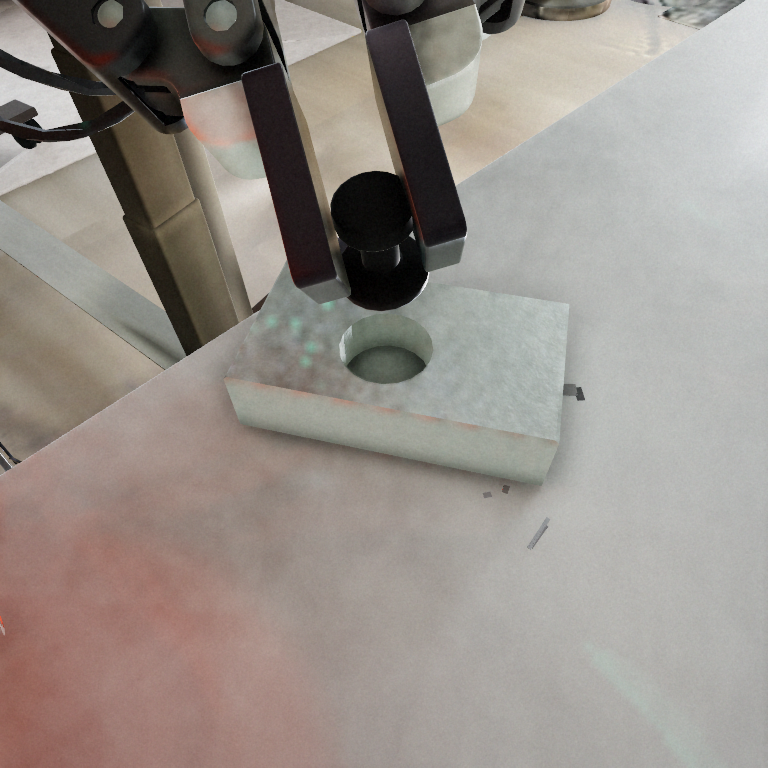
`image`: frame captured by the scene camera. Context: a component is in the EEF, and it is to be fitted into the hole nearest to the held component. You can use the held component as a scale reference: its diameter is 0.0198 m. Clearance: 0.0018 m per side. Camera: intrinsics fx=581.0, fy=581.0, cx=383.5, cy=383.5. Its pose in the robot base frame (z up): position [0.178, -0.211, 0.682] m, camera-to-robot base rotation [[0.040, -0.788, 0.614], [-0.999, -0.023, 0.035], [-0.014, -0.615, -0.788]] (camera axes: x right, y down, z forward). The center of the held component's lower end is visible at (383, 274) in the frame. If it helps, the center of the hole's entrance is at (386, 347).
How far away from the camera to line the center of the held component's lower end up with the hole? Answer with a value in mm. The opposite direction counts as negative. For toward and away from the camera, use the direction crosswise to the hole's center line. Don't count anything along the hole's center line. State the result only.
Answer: 0
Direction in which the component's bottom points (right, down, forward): [0.09, 0.45, 0.89]
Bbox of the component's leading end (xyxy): [338, 238, 429, 312]
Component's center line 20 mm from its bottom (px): (373, 208)
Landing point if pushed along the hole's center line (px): (384, 348)
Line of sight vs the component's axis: 37.6°
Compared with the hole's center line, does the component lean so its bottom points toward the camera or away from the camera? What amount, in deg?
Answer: Away, 11.3°
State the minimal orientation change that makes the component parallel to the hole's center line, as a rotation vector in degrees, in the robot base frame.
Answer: [4, 11, 0]
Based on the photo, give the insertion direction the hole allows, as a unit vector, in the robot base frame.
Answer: [0.00, 0.00, -1.00]
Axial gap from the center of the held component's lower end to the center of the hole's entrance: 24 mm
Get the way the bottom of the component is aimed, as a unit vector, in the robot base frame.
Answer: [0.20, -0.07, -0.98]
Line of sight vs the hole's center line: 41.6°
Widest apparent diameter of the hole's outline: 94 px
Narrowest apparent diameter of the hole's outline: 70 px
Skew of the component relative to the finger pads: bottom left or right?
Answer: Left
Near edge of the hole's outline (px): (386, 384)
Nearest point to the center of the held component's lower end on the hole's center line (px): (384, 273)
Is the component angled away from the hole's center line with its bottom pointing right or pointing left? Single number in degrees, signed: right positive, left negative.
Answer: 4.7
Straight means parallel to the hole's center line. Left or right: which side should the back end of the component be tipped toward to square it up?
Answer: Right
